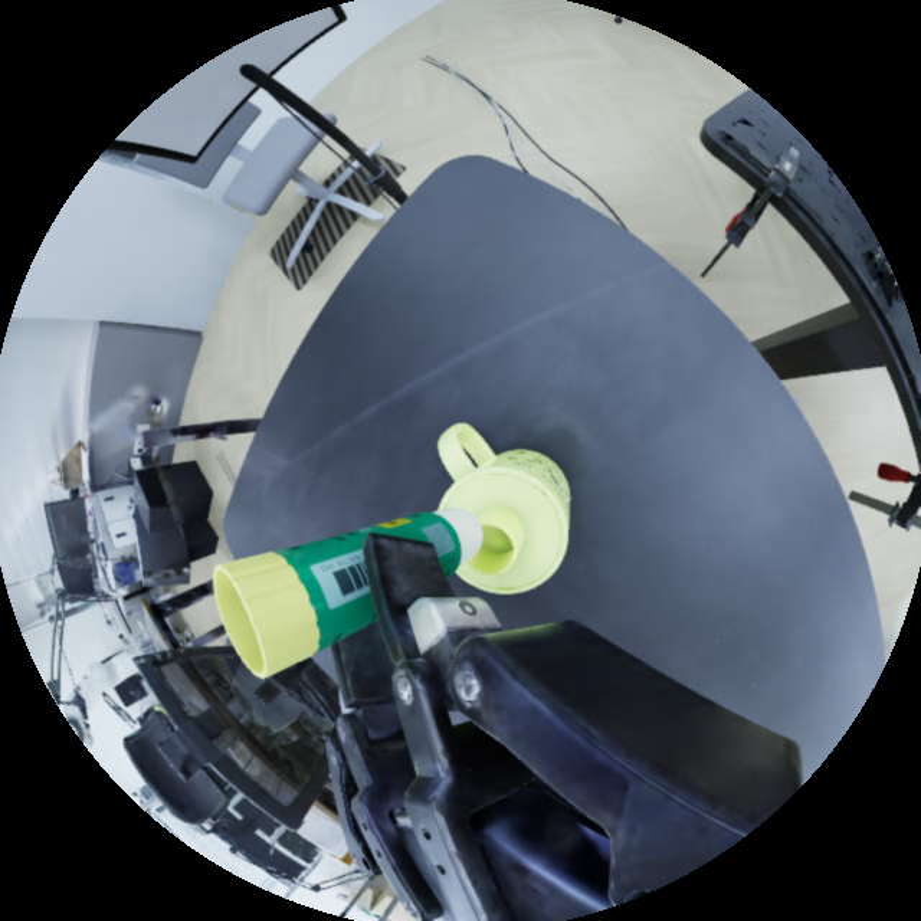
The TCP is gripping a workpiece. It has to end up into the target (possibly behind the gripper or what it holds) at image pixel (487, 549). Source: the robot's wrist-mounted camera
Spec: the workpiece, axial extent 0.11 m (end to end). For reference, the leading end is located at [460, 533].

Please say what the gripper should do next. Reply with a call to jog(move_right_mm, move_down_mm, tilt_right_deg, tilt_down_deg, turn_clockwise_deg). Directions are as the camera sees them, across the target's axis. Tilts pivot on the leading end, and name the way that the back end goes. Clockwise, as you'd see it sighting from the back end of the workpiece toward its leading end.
jog(10.5, 12.9, 11, 4, 0)

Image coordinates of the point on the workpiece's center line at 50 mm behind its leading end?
[390, 564]

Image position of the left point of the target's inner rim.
[462, 546]

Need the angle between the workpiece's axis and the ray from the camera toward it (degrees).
33°

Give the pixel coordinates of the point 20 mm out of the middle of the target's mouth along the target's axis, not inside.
[477, 565]

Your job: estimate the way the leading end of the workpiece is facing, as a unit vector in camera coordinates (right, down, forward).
[0.50, -0.04, 0.87]

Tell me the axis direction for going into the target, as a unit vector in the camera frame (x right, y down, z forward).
[0.32, -0.13, 0.94]

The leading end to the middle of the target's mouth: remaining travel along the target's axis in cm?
1.35 cm

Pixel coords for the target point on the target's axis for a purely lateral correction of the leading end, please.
[480, 560]

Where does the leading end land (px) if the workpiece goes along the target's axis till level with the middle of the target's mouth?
[468, 524]
